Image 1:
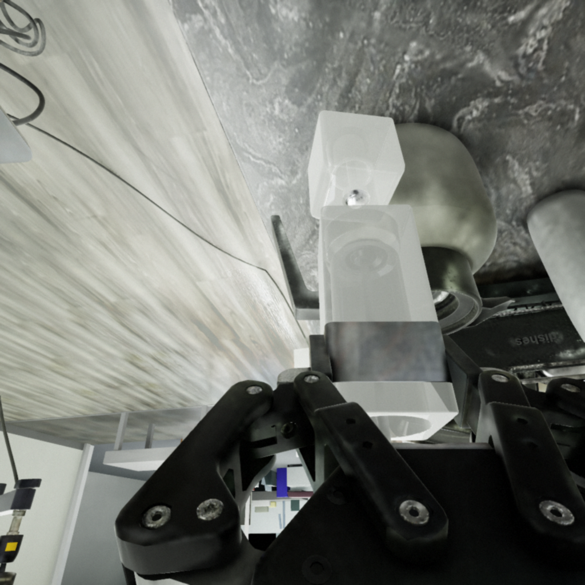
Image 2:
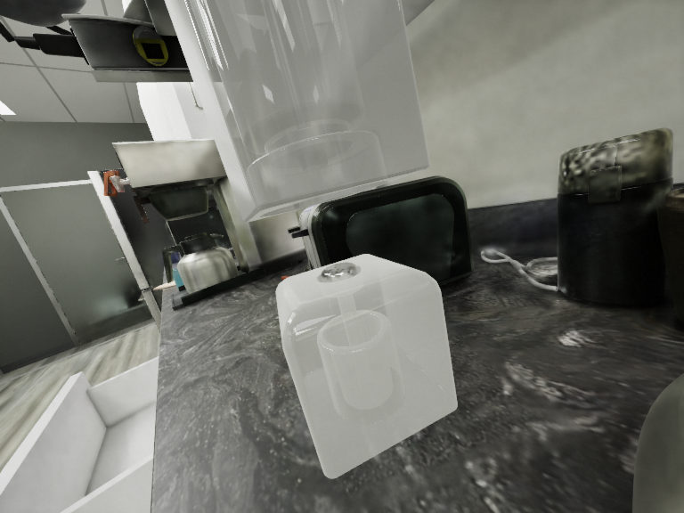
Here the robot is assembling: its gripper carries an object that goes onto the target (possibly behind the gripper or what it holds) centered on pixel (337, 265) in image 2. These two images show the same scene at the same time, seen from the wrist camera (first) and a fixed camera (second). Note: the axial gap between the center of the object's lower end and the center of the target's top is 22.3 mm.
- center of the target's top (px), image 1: (356, 203)
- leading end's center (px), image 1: (360, 235)
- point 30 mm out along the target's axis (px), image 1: (362, 243)
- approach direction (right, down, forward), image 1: [-0.02, -0.85, 0.53]
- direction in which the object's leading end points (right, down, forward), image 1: [0.01, -0.84, 0.55]
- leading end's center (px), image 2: (324, 199)
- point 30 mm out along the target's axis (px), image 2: (315, 176)
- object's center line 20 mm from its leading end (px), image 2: (306, 132)
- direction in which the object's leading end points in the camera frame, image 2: [0.26, 0.94, 0.21]
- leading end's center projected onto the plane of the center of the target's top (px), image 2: (340, 266)
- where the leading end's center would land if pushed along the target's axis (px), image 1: (356, 206)

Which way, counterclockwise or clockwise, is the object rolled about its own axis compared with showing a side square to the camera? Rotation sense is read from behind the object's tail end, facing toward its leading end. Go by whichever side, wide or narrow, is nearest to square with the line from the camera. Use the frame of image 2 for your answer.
counterclockwise

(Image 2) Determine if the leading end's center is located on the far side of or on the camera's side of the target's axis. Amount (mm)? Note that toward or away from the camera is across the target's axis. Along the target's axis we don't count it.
2.1 mm to the camera's side

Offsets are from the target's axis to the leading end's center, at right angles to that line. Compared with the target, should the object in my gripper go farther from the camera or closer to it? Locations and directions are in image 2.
It should go farther from the camera.

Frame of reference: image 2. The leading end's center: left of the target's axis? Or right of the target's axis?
right

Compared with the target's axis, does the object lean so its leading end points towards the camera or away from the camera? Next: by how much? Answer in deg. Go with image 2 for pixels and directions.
1° towards

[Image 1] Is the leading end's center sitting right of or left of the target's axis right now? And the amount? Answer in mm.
0.4 mm left
